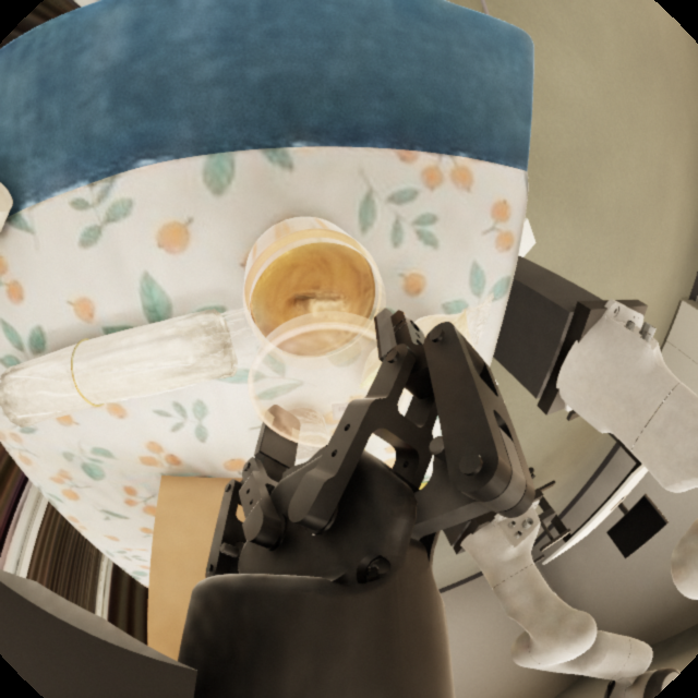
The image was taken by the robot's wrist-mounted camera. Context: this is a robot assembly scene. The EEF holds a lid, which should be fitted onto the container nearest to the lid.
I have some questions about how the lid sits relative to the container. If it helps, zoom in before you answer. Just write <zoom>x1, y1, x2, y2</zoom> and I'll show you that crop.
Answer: <zoom>140, 150, 510, 520</zoom>
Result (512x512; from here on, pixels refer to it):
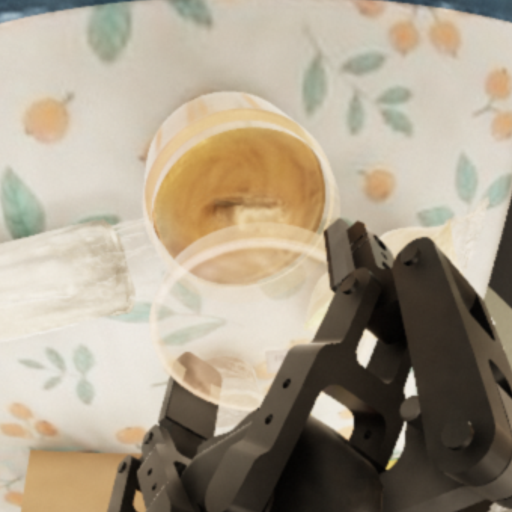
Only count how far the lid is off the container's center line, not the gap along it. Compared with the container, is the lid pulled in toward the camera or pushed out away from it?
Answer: Pushed out
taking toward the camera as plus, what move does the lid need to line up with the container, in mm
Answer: +28.9 mm
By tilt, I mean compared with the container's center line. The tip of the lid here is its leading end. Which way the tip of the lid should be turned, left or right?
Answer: It should be turned to the left.
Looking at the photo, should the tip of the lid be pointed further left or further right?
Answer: It should be pointed further left.
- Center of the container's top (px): (243, 210)
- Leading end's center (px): (263, 321)
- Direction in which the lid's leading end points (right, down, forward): [-0.05, -0.54, 0.84]
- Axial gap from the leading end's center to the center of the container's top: 34.9 mm
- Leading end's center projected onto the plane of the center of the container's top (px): (246, 273)
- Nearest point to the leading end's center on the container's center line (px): (261, 250)
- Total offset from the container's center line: 30.2 mm
